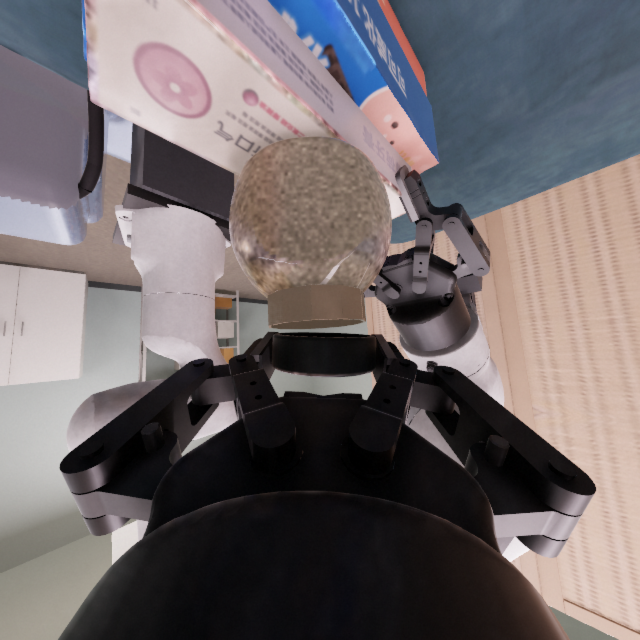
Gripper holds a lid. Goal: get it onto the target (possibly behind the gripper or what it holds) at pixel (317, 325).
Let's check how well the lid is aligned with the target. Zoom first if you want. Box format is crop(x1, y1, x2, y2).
crop(270, 240, 450, 420)
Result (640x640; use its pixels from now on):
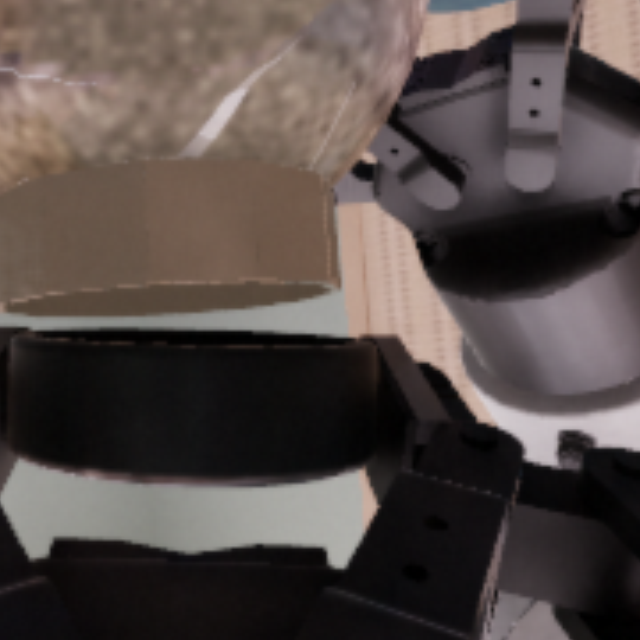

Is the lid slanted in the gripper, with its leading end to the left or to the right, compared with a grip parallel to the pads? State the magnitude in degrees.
left, 0.3°

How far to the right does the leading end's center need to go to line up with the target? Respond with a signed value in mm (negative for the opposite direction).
-4.1

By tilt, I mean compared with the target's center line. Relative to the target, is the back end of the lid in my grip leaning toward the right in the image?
No

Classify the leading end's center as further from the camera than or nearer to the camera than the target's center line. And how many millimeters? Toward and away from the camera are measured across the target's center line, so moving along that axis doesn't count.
Can't tell exactly from this view: probably between 4.0 mm nearer and 23.0 mm further. I'd look again from closer, or from another side.

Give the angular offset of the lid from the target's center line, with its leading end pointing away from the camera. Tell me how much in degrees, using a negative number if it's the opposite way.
-5.5

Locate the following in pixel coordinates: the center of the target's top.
(167, 302)

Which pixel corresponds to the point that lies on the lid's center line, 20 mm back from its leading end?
(190, 445)

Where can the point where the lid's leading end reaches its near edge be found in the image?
(195, 346)

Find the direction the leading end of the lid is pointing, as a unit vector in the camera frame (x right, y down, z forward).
[0.02, -1.00, 0.02]

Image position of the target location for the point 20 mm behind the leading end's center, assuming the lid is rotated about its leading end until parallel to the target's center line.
(199, 446)

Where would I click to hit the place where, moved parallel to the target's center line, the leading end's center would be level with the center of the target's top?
(191, 306)
